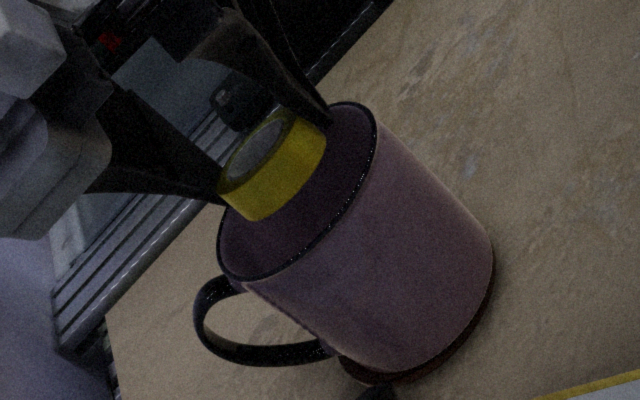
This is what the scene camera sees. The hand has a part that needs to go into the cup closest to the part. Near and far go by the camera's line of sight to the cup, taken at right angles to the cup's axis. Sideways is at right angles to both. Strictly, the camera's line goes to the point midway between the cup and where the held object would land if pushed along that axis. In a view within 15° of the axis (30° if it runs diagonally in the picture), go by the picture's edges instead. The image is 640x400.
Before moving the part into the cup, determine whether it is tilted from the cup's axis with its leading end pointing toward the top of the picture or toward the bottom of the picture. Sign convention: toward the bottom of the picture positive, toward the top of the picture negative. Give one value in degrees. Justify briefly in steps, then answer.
Leading end at [285, 176]
10 mm back along its center line: [268, 161]
If it were straight, that would be at [268, 162]
The difference has a component of 0.9 px toward the top of the picture
At about 2.45 px/mm, that's 0.9 / 2.45 = 0.4 mm
Its back end leans asin(0.4 / 10) = 2° that way, so its leading end points toward the bottom of the picture
Answer: 2

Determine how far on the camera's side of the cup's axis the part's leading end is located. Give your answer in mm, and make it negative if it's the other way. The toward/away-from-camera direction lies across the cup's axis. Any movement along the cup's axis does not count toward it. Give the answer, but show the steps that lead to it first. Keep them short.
Leading end at [285, 176], cup at [293, 188]
Gap along the axis ≈ 4.7 mm
Pushed straight in, it lands at [293, 183]
Its miss has a component of 3.4 px further from the camera
Scale that way ≈ 1.09 px/mm
Offset = 3.4 / 1.09 = 3.1 mm
Answer: -3.1

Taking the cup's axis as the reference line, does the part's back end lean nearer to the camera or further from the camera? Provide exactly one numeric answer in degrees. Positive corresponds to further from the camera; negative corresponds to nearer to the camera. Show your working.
Leading end at [285, 176]
10 mm back along its center line: [268, 161]
If it were straight, that would be at [268, 162]
The difference has a component of 1.3 px further from the camera
At about 1.03 px/mm, that's 1.3 / 1.03 = 1.3 mm
Its back end leans asin(1.3 / 10) = 7° that way, so its leading end points nearer to the camera
Answer: 7

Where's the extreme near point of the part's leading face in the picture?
[300, 189]

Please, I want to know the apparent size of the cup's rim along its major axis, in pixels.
206 px

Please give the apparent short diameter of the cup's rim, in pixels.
93 px

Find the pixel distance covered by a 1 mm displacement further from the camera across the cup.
1.1

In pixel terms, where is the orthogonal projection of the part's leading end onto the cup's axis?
[285, 182]

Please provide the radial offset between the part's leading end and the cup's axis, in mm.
3.5 mm
